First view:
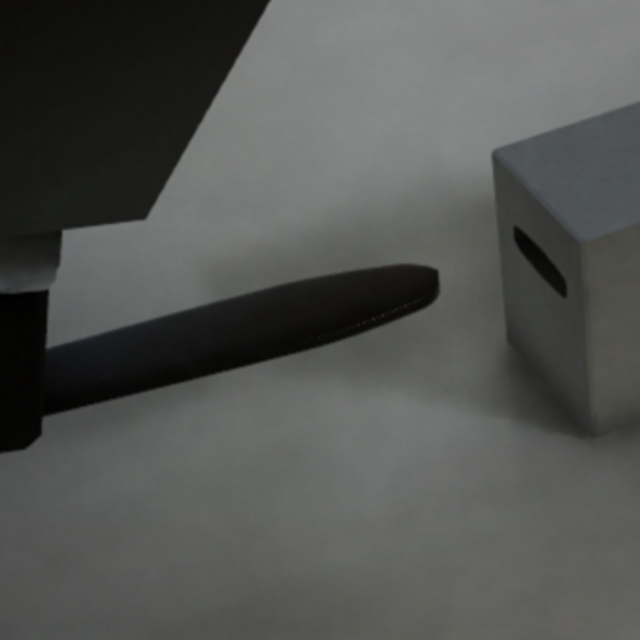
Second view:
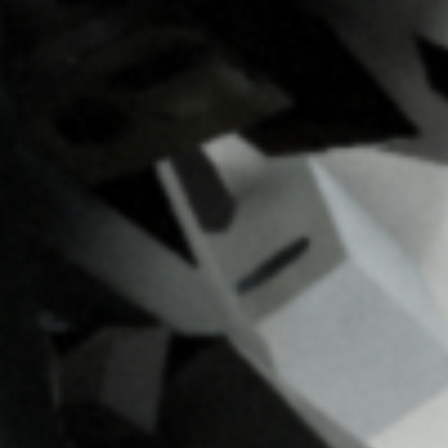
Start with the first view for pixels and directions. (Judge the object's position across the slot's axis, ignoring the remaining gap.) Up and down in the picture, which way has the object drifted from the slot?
Up

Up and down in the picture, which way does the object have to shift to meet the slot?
Down

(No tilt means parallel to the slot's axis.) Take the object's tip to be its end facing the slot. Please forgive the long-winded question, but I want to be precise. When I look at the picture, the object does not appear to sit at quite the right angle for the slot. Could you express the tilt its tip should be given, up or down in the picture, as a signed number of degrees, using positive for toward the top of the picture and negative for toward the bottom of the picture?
+4°

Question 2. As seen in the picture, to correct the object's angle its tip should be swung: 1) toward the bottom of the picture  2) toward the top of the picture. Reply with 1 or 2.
2
